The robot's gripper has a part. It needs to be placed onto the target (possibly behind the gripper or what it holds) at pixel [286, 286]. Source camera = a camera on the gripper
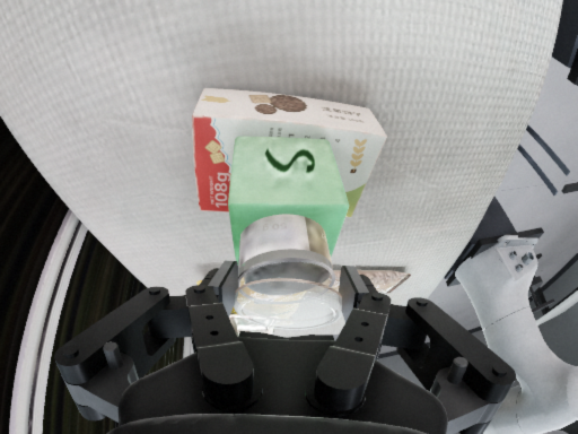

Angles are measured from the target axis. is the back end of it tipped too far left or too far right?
left
